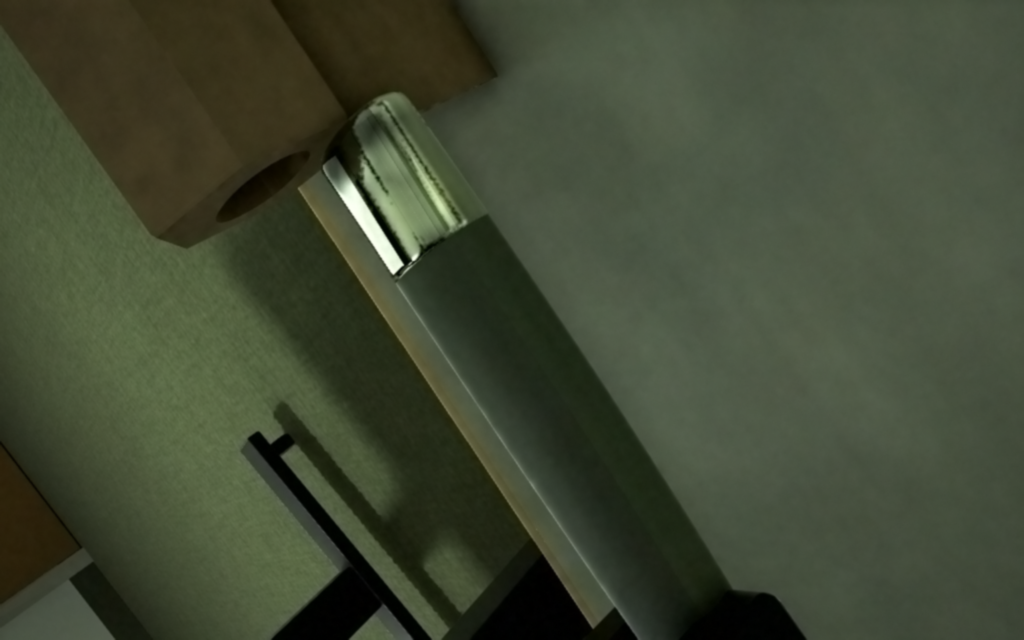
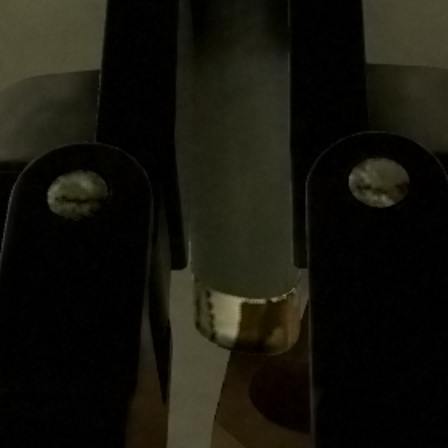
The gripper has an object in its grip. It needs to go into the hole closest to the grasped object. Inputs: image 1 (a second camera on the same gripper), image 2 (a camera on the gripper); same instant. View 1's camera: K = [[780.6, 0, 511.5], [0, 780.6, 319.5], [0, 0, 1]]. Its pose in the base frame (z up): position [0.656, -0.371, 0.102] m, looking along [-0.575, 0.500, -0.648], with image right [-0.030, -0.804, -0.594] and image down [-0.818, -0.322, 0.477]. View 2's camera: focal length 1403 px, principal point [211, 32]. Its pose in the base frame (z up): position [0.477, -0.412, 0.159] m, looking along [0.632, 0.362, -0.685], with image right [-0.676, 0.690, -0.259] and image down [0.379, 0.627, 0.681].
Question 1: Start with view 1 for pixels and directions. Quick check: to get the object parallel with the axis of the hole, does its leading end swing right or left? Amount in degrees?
0°

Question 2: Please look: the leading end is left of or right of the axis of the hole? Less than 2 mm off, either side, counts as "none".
Right

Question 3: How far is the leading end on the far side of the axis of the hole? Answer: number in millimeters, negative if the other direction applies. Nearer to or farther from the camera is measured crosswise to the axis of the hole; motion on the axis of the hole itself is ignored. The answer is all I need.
-4

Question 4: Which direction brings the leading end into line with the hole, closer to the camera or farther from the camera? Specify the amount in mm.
Farther, 4 mm

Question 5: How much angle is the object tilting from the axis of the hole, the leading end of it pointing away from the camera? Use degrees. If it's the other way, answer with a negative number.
5

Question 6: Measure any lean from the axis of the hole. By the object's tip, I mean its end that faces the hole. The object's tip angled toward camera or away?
away

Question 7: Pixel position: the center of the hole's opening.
[262, 187]

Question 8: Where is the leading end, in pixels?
[357, 127]

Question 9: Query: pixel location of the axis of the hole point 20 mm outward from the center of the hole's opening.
[359, 327]

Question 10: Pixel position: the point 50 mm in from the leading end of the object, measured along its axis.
[599, 489]

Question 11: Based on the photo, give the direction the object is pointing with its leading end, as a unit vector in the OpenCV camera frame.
[-0.56, -0.83, -0.01]

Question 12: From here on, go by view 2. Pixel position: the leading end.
[246, 328]

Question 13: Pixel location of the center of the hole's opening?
[306, 397]

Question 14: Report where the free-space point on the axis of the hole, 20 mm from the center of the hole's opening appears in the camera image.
[322, 321]

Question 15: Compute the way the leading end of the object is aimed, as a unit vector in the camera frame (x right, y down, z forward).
[0.03, 0.67, 0.74]

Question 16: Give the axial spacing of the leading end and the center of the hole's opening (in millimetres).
1 mm

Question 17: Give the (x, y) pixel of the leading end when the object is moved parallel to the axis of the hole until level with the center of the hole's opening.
[245, 332]

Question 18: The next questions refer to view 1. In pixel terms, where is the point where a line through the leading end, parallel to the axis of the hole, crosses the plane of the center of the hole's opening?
[352, 120]
